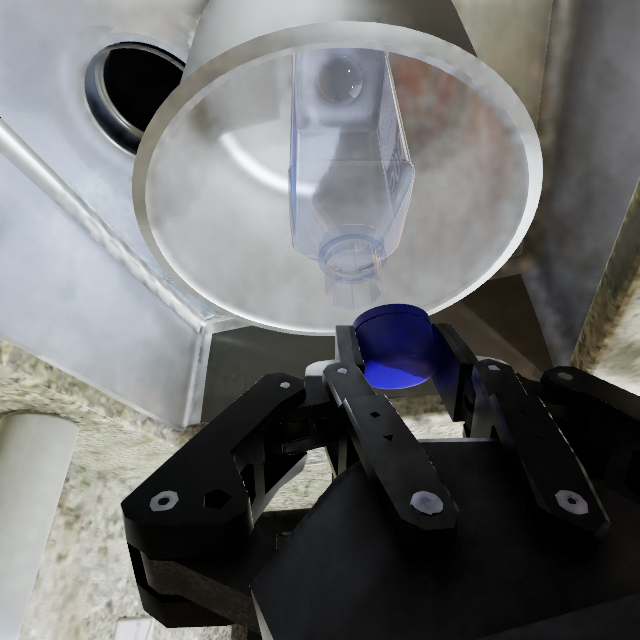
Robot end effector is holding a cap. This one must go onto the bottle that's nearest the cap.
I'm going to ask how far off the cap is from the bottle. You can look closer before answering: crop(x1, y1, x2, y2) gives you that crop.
crop(270, 180, 500, 410)
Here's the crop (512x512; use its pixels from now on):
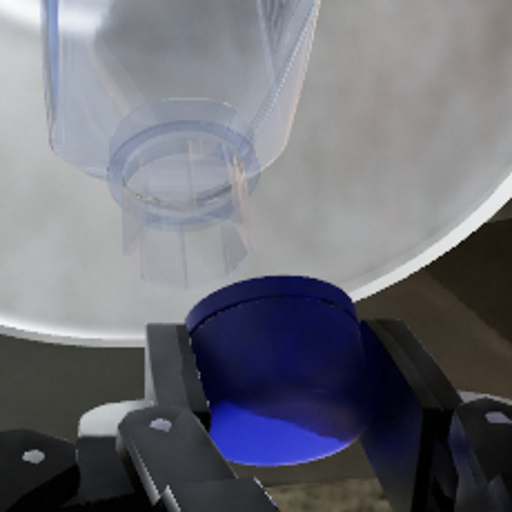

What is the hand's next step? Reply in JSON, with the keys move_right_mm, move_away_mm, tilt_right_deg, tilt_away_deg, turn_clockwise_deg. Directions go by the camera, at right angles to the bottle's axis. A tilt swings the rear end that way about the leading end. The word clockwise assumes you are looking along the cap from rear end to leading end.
{"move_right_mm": -13.3, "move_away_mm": 2.5, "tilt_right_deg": -1, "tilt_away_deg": 1, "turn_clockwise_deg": 0}
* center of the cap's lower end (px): [268, 325]
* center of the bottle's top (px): [189, 254]
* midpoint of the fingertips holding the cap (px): [270, 365]
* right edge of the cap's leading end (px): [356, 315]
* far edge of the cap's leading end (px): [270, 368]
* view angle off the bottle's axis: 54°
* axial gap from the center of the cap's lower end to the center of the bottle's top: 19.9 mm
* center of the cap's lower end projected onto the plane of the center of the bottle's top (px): [256, 239]
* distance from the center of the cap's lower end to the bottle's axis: 13.5 mm
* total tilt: 1°
